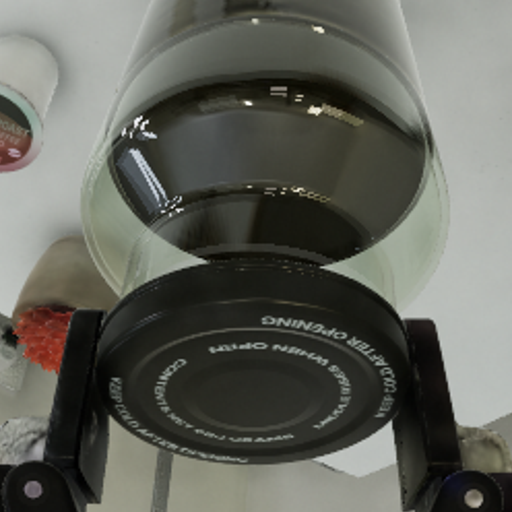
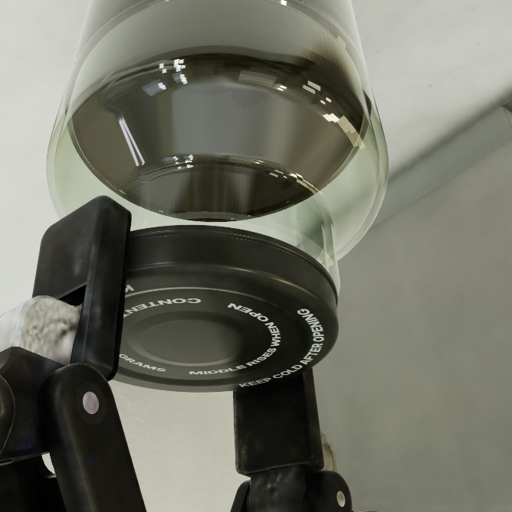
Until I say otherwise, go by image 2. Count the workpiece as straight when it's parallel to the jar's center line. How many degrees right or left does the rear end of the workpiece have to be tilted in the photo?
2° left.
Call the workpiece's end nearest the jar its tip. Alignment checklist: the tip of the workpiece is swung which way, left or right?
left
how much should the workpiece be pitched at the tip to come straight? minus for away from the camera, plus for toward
-3°
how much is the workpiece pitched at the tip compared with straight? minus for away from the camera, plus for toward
+3°
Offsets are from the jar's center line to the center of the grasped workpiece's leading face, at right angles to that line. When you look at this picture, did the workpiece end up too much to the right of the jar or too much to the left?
left
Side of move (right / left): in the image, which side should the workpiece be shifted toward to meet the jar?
Right
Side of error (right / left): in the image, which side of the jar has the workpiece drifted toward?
Left
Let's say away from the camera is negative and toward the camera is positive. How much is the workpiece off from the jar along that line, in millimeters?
-3 mm
